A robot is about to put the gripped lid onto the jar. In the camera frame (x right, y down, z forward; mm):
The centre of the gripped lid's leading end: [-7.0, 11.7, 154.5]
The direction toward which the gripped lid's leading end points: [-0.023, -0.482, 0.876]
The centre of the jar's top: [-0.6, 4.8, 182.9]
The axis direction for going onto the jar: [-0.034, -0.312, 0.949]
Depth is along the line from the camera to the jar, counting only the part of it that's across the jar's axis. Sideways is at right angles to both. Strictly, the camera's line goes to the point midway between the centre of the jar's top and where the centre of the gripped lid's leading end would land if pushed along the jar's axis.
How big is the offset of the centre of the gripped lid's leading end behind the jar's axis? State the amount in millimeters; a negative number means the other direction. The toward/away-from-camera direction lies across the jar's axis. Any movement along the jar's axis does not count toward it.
-2.5
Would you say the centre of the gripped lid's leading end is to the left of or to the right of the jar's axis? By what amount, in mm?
7.3 mm left
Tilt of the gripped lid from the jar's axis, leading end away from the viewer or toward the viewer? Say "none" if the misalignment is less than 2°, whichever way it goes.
Toward
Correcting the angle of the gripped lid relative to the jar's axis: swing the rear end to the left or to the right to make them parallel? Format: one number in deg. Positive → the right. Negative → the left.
1
